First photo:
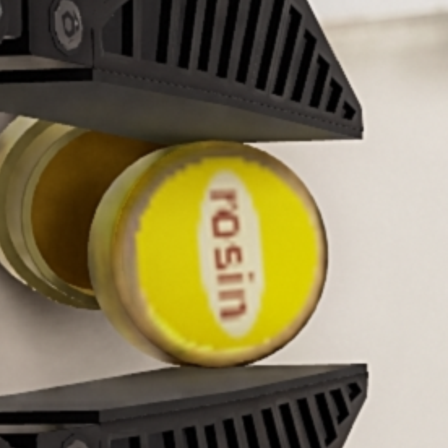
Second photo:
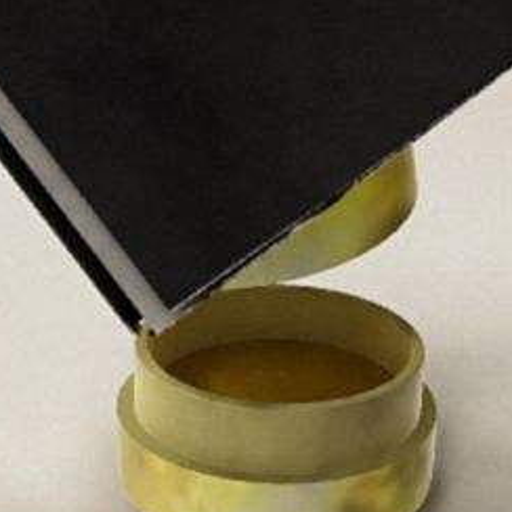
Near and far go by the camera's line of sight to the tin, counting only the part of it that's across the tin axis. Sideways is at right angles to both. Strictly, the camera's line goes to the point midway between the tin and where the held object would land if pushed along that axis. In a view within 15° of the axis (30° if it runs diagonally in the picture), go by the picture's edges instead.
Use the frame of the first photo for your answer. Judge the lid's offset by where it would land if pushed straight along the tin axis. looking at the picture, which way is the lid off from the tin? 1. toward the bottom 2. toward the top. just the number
1
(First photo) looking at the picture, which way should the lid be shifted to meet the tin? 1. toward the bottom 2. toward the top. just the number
2
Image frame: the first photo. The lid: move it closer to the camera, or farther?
Closer
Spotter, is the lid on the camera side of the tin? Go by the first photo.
No
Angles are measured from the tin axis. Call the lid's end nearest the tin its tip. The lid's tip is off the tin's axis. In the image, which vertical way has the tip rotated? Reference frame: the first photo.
Down
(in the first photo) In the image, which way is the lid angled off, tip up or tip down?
Tip down
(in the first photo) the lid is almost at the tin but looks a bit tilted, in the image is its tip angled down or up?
its tip is angled down.
